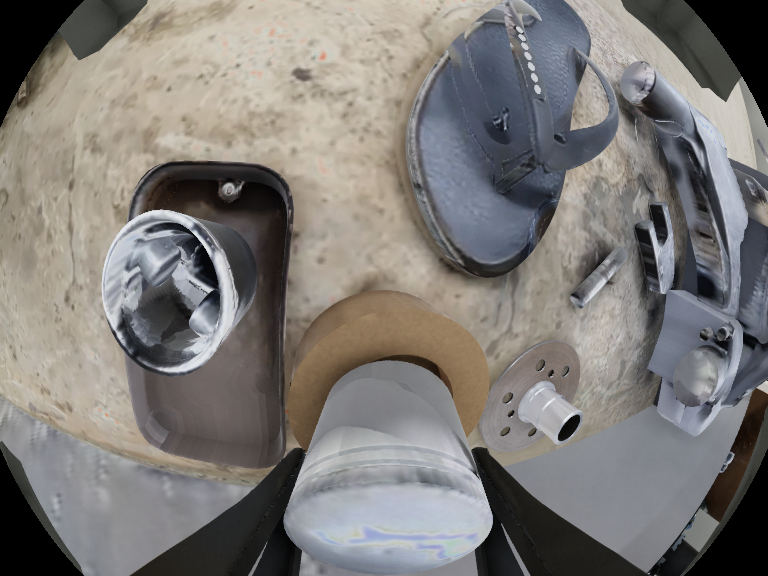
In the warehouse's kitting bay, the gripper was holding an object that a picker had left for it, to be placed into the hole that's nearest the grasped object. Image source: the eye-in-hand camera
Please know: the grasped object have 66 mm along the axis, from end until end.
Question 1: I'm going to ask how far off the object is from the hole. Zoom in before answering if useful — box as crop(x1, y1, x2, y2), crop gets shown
crop(230, 176, 630, 576)
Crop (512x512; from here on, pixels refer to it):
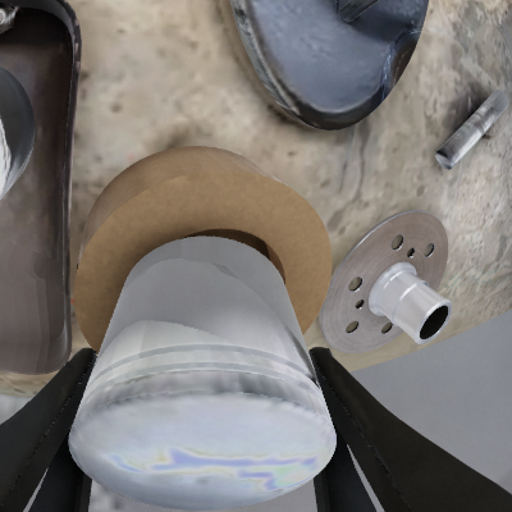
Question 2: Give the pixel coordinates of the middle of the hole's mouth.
[212, 301]
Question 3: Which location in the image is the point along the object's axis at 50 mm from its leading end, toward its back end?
[206, 430]
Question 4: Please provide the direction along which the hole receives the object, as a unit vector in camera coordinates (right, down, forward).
[-0.21, -0.19, 0.96]
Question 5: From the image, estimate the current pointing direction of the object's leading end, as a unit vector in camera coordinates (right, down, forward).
[0.01, -0.21, 0.98]
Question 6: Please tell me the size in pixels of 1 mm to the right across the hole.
2.7
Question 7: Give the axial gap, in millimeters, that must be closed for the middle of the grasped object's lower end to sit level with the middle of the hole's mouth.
8 mm
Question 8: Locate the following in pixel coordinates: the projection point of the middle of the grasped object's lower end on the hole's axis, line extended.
[218, 315]
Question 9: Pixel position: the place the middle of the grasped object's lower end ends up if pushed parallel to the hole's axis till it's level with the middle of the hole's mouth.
[199, 297]
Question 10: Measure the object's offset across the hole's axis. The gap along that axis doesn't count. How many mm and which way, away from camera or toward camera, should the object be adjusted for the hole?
4 mm away from the camera.
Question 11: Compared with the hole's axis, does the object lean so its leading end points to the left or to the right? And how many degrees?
right, 12°
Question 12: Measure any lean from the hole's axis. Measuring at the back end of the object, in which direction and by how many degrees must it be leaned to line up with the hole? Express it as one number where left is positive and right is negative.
-12°
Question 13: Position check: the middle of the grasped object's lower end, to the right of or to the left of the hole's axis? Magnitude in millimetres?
left, 4 mm
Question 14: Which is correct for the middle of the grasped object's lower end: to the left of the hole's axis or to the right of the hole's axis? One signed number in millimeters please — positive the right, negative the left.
-4
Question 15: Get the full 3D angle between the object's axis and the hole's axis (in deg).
12°
